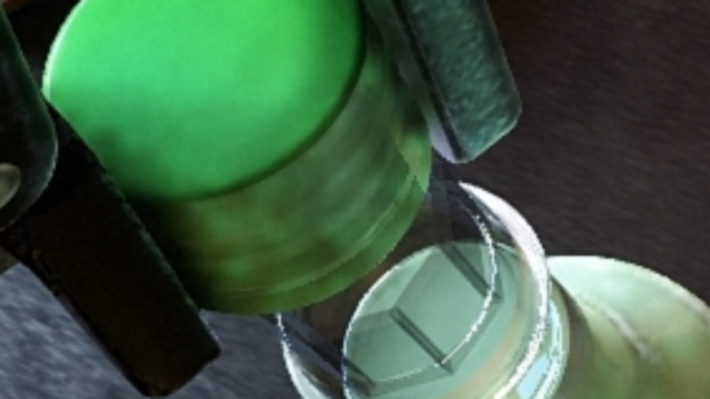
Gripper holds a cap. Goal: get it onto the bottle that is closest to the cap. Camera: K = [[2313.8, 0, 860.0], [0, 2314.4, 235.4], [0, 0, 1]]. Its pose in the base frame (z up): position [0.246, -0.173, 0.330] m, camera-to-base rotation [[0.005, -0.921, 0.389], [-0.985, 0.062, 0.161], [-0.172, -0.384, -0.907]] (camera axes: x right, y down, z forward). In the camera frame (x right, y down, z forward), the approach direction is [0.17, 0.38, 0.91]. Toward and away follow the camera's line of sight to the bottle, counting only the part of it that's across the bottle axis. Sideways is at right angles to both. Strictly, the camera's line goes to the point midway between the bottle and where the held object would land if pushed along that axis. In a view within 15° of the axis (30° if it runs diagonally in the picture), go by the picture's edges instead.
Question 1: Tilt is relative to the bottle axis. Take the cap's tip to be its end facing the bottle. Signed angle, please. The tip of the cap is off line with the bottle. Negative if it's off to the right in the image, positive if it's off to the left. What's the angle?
7.4°

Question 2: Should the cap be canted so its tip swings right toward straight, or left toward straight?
Right

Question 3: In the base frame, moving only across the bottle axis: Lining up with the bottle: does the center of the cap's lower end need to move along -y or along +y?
-y

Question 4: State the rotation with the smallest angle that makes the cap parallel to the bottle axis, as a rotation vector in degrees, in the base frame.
[-3, -7, 0]

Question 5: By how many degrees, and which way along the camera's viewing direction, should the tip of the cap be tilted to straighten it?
2.7° away from the camera

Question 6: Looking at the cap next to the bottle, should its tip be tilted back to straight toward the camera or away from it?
Its tip should be tilted back away from the camera.

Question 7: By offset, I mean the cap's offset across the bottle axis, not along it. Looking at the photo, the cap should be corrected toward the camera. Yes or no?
Yes

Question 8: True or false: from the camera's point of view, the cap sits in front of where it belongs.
False

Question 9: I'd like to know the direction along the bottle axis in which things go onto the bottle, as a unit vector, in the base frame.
[0.00, 0.00, -1.00]

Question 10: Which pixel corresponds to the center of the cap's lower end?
[279, 179]

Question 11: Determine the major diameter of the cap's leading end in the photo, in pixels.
321 px

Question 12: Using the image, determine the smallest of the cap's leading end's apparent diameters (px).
252 px

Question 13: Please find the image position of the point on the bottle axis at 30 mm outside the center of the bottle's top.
[186, 74]

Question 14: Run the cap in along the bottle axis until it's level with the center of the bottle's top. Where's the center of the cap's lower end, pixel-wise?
[321, 221]
